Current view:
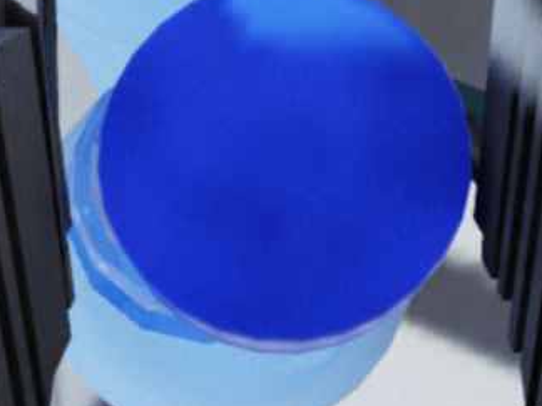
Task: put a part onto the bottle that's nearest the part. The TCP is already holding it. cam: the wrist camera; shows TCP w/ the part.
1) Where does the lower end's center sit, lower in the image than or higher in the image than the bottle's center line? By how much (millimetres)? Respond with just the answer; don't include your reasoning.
3 mm lower
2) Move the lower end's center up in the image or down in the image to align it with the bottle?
up
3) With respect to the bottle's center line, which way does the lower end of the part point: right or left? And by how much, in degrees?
0 deg
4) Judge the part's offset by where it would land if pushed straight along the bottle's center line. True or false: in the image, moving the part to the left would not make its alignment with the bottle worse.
True
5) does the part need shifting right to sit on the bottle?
no
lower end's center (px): (283, 183)
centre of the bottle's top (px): (198, 172)
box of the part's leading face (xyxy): [114, 22, 451, 354]
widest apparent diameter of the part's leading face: 339 px
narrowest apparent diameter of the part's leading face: 329 px
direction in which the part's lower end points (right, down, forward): [0.01, 0.21, 0.98]
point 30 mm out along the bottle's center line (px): (170, 91)
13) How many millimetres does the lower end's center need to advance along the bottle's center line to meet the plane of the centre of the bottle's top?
Can't tell exactly when looking along the axis: probably 2 to 13 mm. A look from the side would help.
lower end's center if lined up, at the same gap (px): (191, 151)
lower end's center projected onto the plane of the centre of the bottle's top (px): (281, 200)
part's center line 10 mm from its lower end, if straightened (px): (284, 160)
